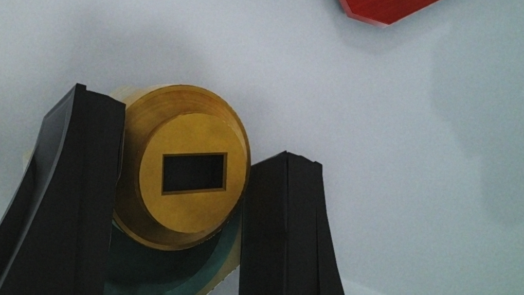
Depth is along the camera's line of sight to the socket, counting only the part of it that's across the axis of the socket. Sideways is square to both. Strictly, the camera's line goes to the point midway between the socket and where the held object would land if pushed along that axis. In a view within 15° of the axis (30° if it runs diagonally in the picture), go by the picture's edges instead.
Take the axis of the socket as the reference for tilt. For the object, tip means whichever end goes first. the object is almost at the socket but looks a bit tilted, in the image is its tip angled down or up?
its tip is angled down.

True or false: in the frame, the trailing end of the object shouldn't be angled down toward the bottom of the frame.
False

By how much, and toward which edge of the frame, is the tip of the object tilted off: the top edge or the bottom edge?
2° toward the bottom edge

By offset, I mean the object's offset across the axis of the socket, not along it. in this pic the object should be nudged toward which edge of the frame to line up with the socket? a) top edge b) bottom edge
b
